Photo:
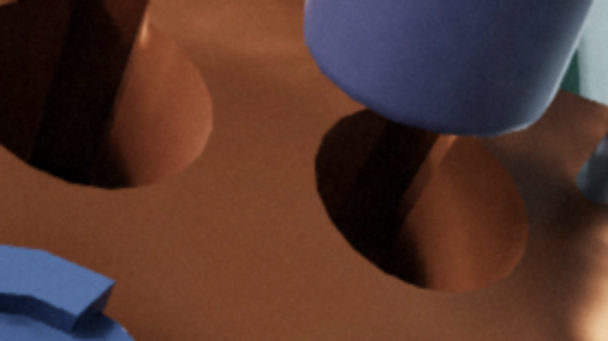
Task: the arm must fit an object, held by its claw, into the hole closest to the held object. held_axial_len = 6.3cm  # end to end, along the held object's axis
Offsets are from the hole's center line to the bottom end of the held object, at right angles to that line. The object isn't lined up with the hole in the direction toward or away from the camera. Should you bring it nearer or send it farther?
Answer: Farther

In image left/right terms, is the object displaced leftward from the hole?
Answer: Yes

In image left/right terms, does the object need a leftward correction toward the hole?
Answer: No

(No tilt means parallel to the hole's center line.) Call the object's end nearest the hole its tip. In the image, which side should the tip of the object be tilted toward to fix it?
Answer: Left

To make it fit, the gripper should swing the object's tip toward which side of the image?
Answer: Left

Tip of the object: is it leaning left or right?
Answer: Right.

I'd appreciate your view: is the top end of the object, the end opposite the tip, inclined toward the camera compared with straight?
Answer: No
